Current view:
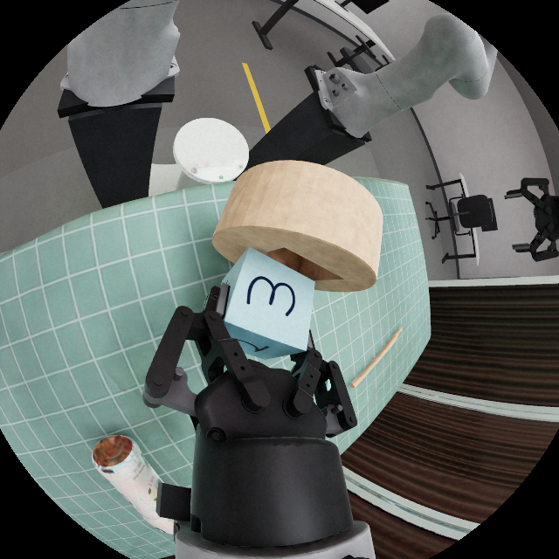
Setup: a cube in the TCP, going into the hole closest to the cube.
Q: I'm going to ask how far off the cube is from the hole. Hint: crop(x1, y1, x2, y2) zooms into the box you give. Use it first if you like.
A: crop(190, 140, 420, 370)
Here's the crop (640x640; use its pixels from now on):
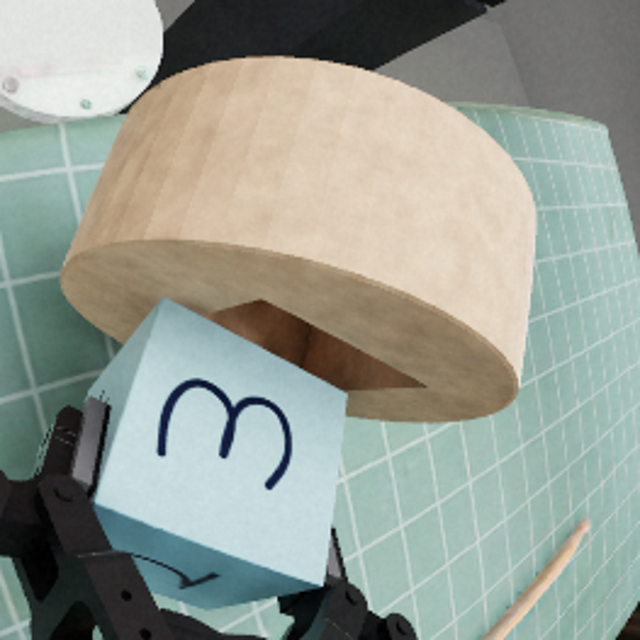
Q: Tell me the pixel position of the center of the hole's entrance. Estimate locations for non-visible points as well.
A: (283, 356)
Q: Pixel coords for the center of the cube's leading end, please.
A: (208, 390)
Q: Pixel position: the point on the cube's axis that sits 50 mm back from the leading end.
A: (174, 522)
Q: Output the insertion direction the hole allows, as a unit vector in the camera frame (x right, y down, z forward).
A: [0.26, -0.94, 0.21]
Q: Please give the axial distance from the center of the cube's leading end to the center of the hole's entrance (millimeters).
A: 15 mm
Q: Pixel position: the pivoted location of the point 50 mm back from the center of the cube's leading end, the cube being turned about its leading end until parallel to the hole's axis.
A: (169, 529)
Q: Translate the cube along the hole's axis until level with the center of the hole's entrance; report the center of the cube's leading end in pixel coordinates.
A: (220, 350)
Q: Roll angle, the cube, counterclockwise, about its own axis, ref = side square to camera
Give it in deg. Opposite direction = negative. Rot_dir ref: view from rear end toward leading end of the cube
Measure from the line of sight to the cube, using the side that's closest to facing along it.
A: -21
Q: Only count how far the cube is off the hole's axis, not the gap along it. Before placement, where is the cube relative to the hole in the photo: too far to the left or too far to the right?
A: It's too far to the left.
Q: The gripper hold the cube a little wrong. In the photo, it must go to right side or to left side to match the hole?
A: Right side
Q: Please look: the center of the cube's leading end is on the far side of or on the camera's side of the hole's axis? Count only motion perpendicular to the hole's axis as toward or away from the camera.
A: far side
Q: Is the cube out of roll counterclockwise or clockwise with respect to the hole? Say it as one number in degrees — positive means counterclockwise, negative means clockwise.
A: 8
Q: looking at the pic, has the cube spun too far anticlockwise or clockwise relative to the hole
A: anticlockwise
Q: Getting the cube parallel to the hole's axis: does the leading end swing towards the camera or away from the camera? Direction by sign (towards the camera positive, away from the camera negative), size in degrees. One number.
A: 21
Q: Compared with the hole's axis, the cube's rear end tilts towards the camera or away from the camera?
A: towards
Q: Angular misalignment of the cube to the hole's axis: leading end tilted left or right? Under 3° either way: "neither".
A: neither
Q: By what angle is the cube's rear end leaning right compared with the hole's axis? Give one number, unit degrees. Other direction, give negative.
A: 2
